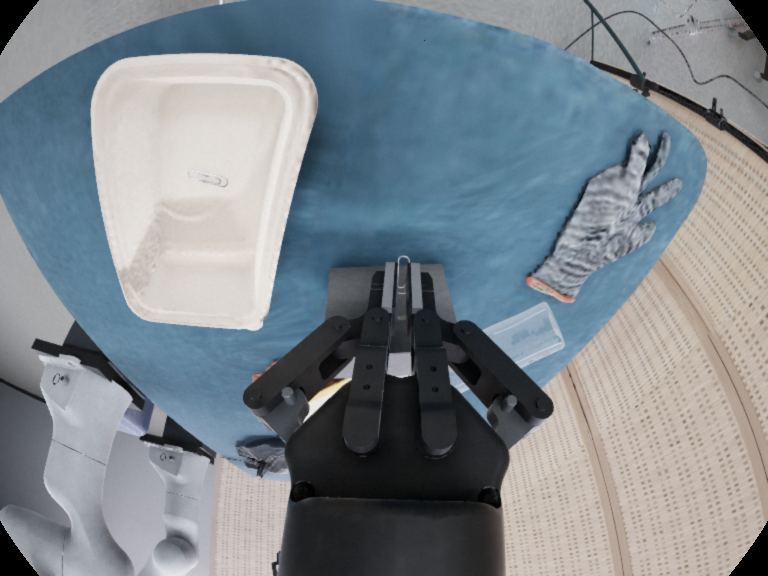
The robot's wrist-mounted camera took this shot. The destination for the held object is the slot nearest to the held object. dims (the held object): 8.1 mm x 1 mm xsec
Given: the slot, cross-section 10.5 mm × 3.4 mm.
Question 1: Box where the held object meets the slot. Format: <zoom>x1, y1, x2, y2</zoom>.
<zoom>360, 230, 460, 330</zoom>
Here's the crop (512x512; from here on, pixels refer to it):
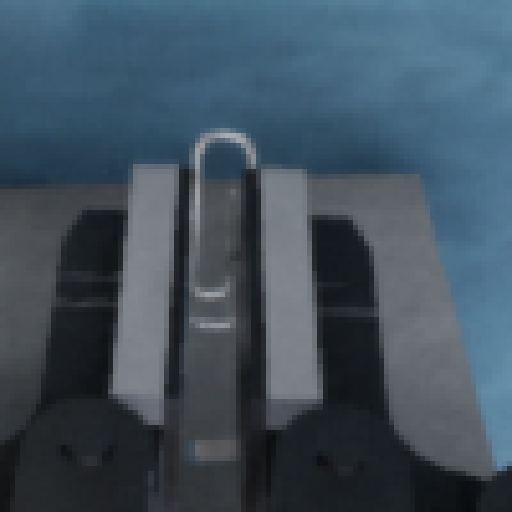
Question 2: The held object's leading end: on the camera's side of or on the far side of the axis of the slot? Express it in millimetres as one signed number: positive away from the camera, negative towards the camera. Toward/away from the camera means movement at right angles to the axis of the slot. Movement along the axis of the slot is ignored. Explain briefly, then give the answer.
Leading end at (210, 327), slot at (233, 449)
Gap along the axis ≈ 21.3 mm
Pushed straight in, it lands at (204, 436)
Its miss has a component of 11.2 px away from the camera
Scale that way ≈ 6.0 px/mm
Offset = 11.2 / 6.0 = 1.9 mm
So: 1.9
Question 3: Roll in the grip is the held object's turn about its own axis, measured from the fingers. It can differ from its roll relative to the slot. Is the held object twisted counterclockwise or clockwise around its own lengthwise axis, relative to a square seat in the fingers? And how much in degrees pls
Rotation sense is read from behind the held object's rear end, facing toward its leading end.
1° clockwise
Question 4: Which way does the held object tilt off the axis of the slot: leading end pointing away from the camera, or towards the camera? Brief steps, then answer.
If it were straight, the held object would be seen about 42° from end-on
It's seen about 45° from end-on
Its rear end leans 45 - 42 = 3° away from the camera, so its leading end points towards the camera
So: Towards
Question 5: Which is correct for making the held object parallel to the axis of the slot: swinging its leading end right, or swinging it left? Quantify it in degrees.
0°
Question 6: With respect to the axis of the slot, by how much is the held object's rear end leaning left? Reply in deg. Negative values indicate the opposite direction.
0
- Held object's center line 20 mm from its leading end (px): (217, 201)
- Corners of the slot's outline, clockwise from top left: (192, 441), (271, 437), (274, 457), (194, 461)
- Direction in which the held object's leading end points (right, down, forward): [0.00, 0.72, 0.69]
